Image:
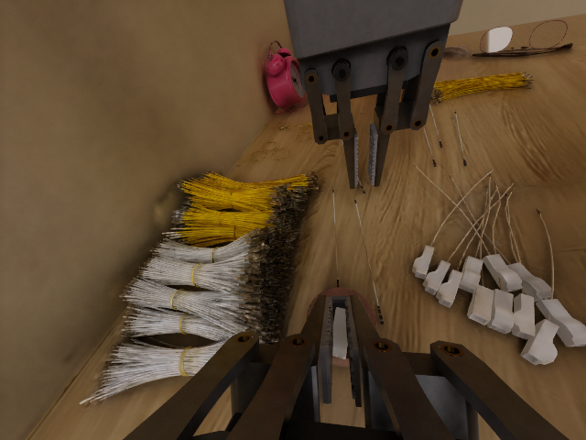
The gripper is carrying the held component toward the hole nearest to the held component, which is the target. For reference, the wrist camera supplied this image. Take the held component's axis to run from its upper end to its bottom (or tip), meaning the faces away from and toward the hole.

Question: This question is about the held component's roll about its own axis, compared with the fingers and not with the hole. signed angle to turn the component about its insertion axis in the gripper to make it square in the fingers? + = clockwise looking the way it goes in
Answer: -11.8°
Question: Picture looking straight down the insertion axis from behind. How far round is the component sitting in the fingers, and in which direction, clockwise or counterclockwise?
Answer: 11.8° clockwise
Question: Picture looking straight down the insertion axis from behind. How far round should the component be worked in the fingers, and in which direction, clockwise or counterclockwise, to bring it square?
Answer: 11.8° counterclockwise
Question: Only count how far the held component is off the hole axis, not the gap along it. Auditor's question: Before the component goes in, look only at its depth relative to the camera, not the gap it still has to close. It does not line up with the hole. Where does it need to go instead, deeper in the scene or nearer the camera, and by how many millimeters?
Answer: Deeper in the scene, 10.4 mm
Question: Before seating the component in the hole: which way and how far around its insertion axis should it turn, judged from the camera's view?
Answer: counterclockwise 11.9°
